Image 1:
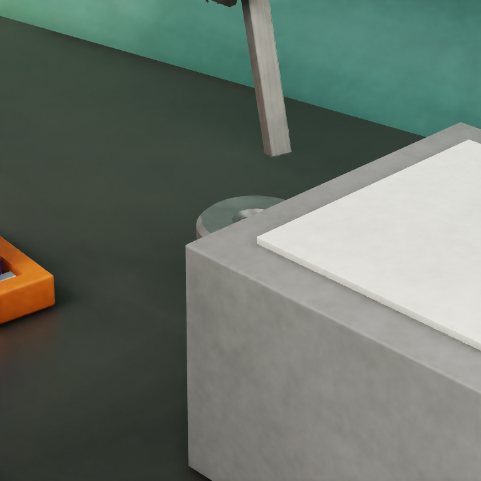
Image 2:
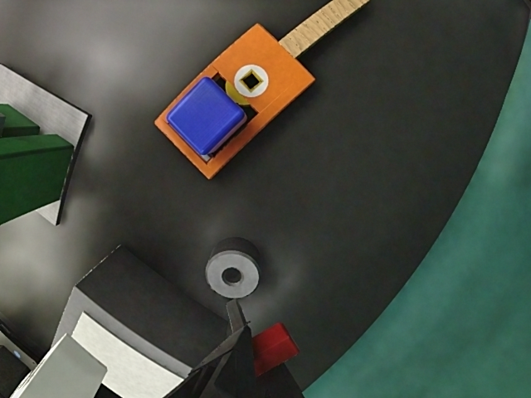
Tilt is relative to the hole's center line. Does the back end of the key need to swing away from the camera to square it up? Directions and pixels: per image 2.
Yes
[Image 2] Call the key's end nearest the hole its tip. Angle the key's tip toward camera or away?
toward
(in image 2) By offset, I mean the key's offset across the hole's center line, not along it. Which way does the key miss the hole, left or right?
right
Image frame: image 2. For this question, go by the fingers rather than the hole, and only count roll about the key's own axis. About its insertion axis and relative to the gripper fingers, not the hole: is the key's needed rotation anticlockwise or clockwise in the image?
anticlockwise
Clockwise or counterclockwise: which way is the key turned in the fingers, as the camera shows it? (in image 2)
clockwise
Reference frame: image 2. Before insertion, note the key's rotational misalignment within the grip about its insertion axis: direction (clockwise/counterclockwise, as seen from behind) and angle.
Clockwise, 14.2°
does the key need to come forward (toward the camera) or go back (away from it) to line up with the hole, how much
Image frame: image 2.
forward, 7.2 mm
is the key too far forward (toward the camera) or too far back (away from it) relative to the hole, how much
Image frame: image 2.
too far back, 7.2 mm
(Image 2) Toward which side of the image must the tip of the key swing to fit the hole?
Right
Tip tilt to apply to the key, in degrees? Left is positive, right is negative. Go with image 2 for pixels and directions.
-10.0°
